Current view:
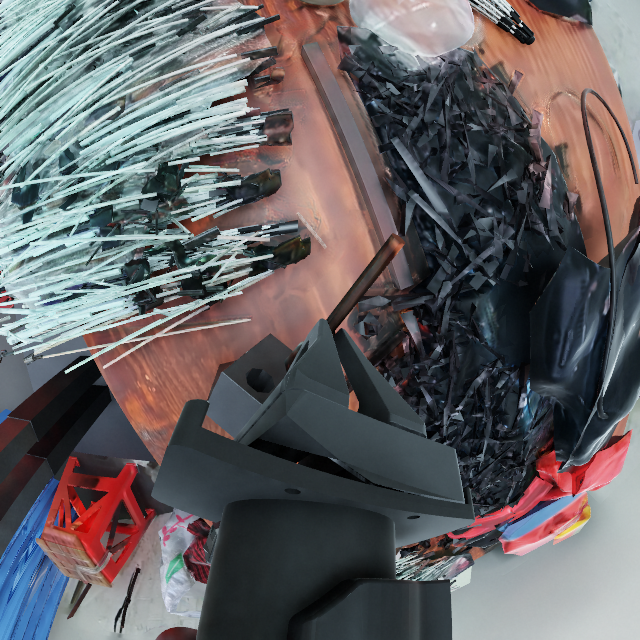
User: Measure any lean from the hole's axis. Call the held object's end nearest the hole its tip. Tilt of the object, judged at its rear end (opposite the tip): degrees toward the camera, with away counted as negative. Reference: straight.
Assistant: 6°
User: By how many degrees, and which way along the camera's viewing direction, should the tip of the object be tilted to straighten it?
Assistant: 6° toward the camera
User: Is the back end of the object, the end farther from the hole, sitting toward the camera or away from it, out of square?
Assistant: Toward the camera
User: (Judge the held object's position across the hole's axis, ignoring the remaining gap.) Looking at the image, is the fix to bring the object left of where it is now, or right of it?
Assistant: The fix is to bring it left.
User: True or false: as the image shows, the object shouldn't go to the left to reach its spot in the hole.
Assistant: False
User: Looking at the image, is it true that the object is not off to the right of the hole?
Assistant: No
